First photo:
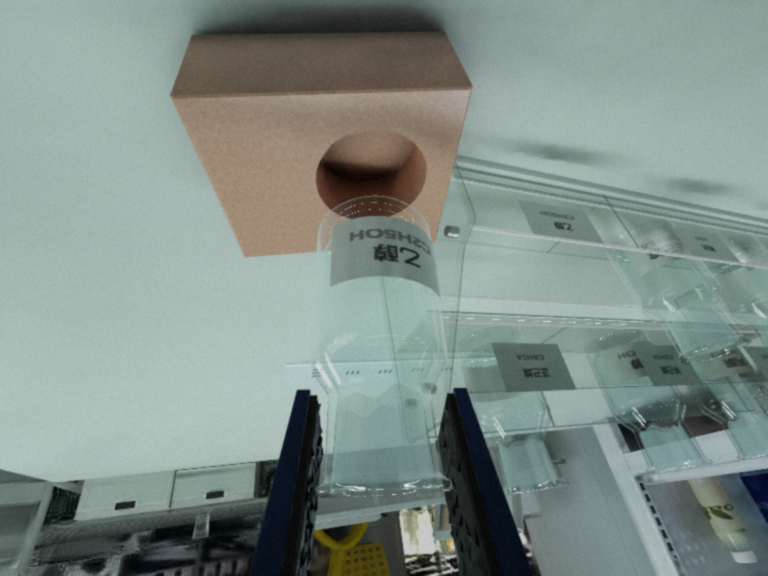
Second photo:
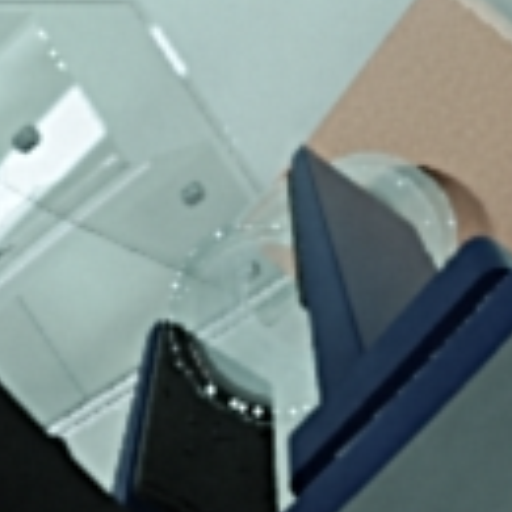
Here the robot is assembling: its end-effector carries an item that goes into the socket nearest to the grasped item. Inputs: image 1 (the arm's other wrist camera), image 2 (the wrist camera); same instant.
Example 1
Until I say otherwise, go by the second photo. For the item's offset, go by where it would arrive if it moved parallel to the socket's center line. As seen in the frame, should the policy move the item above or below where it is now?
Below
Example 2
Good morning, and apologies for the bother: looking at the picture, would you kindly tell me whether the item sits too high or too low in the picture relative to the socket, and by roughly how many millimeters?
Too high, by 7 mm
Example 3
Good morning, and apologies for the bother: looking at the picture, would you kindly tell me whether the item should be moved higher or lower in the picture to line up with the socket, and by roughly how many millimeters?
Lower, by 7 mm
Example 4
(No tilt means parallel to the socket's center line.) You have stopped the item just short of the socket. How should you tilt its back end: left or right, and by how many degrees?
Left, 2°
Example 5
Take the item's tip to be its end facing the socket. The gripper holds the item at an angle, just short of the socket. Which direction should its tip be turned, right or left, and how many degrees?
Right, 2 degrees
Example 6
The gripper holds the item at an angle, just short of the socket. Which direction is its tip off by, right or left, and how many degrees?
Left, 2 degrees
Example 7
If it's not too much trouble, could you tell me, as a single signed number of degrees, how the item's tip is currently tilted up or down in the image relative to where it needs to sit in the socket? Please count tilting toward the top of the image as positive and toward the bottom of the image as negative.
-5°
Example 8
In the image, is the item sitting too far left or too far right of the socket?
Left
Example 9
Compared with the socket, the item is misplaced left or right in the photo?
Left
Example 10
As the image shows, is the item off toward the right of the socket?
No
